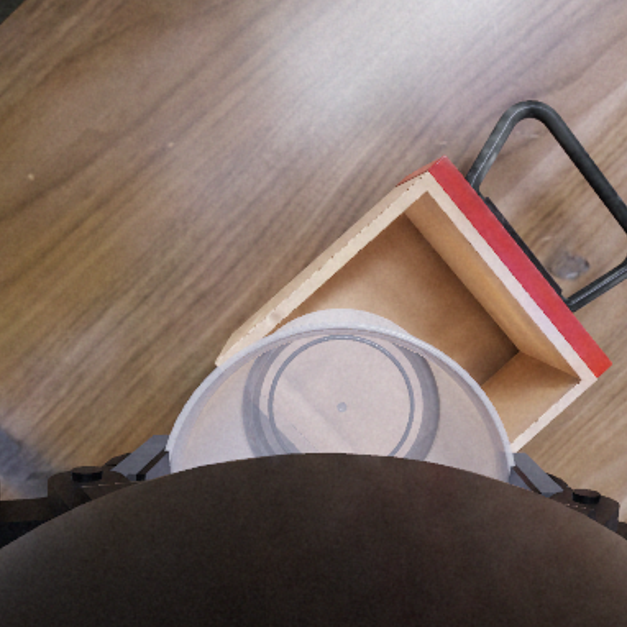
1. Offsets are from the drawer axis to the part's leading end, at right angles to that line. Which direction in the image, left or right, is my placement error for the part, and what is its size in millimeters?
Left, 33 mm
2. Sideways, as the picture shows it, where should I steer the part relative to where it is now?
Further right
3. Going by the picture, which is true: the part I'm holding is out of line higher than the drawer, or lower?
lower
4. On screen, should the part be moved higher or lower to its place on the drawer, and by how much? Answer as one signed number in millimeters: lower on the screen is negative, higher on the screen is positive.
+3 mm
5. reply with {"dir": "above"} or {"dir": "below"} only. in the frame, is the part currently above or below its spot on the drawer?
{"dir": "below"}
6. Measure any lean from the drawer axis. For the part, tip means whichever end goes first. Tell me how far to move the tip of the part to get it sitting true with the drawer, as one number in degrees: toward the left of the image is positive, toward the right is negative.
4°
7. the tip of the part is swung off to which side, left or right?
right
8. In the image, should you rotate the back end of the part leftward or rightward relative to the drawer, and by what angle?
Rightward, 4°
